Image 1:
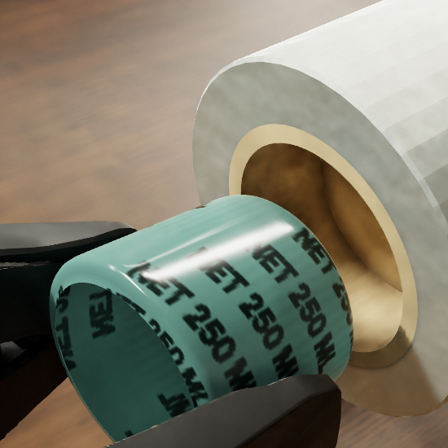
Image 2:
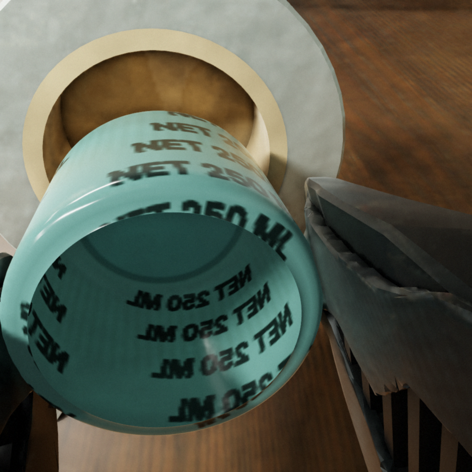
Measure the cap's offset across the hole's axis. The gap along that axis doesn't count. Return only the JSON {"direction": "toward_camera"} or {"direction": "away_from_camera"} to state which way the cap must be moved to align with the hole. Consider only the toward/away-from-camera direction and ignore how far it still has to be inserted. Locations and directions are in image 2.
{"direction": "toward_camera"}
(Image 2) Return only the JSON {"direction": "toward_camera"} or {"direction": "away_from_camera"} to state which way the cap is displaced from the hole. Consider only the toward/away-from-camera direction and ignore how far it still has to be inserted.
{"direction": "away_from_camera"}
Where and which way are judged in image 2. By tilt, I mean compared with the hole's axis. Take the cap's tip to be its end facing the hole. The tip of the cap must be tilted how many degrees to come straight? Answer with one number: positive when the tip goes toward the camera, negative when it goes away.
+7.1°
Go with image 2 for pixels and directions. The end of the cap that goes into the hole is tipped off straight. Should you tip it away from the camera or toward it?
toward
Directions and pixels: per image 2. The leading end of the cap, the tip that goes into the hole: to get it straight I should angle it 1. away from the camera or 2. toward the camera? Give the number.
2
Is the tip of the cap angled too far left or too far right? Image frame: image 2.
Too far left
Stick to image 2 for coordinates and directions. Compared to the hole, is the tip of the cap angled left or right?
Left.
